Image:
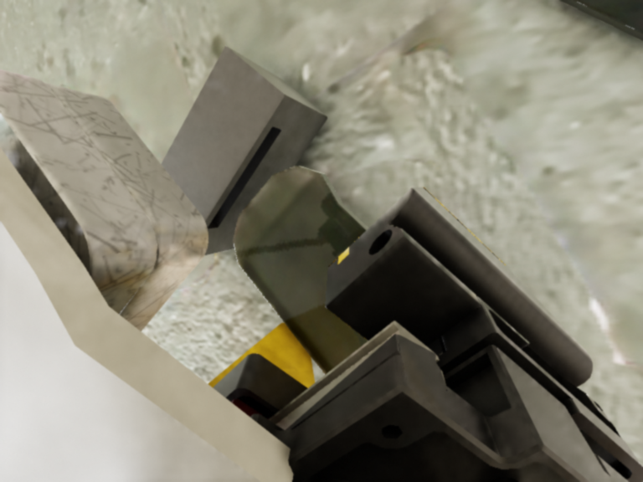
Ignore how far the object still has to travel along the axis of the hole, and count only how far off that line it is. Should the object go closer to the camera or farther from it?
Closer
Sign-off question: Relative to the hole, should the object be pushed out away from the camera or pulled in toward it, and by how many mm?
In toward the camera, 5.2 mm
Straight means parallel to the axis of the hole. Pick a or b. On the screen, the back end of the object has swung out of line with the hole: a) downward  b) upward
a
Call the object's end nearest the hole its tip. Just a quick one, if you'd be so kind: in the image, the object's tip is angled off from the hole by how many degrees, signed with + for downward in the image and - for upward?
-5°
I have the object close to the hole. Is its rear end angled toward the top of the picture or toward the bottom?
Bottom
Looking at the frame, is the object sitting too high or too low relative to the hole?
Too low
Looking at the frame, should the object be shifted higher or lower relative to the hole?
Higher
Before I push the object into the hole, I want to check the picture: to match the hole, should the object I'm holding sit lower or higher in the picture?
higher
